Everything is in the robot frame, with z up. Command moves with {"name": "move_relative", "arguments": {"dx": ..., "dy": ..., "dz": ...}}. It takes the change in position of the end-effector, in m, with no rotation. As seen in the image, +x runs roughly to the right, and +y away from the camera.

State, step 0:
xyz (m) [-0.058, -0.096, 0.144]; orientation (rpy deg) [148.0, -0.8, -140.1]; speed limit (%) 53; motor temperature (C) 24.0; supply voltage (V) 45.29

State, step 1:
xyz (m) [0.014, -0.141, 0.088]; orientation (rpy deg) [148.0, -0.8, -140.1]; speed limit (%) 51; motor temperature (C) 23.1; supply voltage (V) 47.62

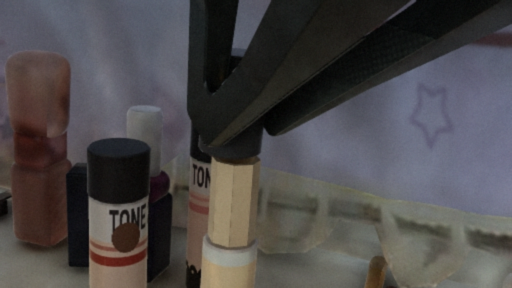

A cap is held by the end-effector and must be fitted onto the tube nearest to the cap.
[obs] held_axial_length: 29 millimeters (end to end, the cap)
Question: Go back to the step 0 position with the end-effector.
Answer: {"name": "move_relative", "arguments": {"dx": -0.072, "dy": 0.045, "dz": 0.056}}

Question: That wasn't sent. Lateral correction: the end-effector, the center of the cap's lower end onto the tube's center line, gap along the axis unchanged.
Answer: {"name": "move_relative", "arguments": {"dx": 0.002, "dy": -0.003, "dz": 0.000}}
